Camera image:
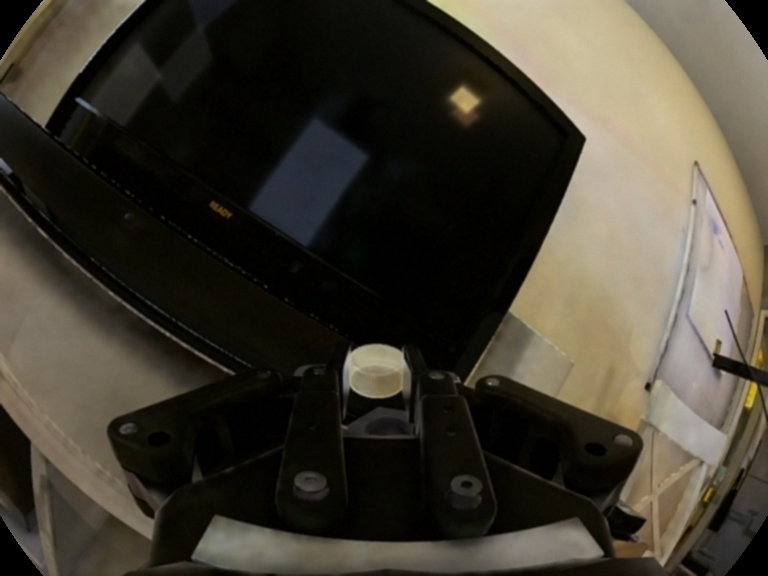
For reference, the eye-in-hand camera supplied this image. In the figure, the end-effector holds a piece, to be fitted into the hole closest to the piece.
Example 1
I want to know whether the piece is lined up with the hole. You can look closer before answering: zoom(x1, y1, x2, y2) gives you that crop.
zoom(250, 280, 450, 480)
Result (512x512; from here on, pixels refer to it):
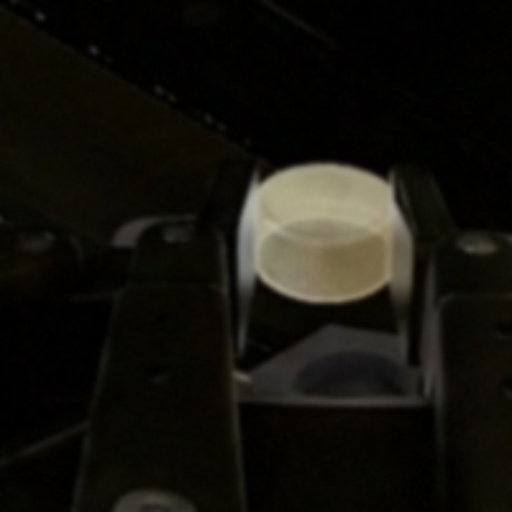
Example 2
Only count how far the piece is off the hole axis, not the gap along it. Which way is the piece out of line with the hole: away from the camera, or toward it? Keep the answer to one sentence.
It is out of line toward the camera.
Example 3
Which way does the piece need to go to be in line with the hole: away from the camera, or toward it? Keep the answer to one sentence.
It needs to go away from the camera.
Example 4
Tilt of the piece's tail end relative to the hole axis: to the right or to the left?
Right
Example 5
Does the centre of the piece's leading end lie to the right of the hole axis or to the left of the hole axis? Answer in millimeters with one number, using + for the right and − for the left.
-3.4
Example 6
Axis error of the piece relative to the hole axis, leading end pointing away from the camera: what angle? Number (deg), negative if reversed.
1.5
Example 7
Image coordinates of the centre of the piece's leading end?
[324, 256]
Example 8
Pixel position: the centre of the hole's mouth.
[351, 391]
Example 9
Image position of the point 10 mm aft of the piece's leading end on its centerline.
[326, 212]
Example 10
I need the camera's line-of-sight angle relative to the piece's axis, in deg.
52.8 deg
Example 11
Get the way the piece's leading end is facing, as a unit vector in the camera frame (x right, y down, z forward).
[-0.04, 0.94, 0.34]
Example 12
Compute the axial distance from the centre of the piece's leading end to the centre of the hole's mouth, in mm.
49.6 mm
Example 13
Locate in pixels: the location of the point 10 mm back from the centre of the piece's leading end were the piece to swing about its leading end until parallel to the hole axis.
[321, 211]
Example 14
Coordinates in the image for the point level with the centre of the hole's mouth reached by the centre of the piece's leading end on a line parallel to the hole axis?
[339, 432]
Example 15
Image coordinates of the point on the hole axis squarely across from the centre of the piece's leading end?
[339, 217]
